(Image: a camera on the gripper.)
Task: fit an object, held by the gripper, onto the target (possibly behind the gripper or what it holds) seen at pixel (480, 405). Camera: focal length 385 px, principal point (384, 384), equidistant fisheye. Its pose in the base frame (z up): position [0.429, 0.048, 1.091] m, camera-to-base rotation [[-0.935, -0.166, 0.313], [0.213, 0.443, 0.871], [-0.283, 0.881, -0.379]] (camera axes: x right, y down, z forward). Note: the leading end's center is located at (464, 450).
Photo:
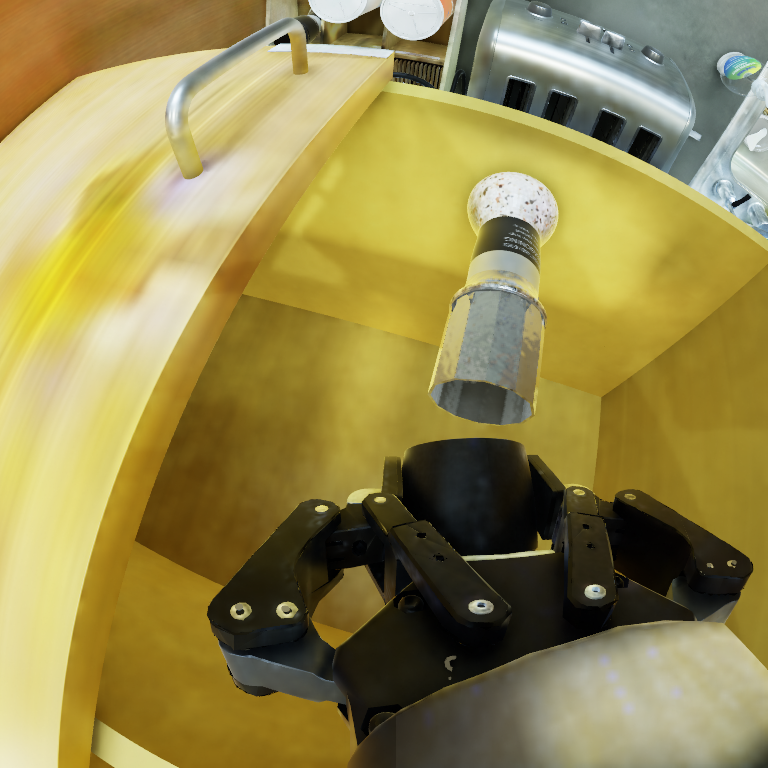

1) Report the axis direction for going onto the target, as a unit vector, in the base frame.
[0.00, 0.00, -1.00]
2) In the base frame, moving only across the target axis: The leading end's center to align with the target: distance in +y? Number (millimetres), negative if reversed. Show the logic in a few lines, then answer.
Move right ≈ 2.6 mm, along [-1.00, 0.07, 0.00]
Move away from the camera ≈ 5.1 mm, along [0.07, 1.00, 0.00]
y: 2.6 × 0.07 + 5.1 × 1.0 = 5.3 mm
Answer: +5.3
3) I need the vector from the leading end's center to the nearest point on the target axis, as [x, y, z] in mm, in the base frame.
[-2.2, 5.3, 0.0]
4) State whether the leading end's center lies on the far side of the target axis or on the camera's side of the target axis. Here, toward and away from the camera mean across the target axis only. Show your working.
Leading end at (464, 450), target at (480, 405)
Gap along the axis ≈ 23.9 mm
Pushed straight on, it lands at (476, 399)
Its miss has a component of 4.5 px towards the camera
Scale that way ≈ 0.88 px/mm
Offset = 4.5 / 0.88 = 5.1 mm
Answer: Camera's side
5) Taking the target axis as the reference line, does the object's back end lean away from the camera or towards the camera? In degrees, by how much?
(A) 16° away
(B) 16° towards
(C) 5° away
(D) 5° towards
C
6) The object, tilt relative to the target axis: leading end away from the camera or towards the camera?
Towards
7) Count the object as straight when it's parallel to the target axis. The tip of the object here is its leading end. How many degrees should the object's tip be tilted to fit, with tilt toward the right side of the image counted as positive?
15°
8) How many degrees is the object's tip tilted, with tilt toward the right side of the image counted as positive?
-15°
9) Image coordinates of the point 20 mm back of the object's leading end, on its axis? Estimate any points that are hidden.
(466, 497)
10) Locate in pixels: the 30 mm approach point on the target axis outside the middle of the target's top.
(466, 468)
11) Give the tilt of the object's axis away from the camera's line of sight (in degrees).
80°
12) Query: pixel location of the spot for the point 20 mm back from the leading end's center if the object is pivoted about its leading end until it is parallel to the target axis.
(453, 496)
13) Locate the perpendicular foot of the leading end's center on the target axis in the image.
(469, 454)
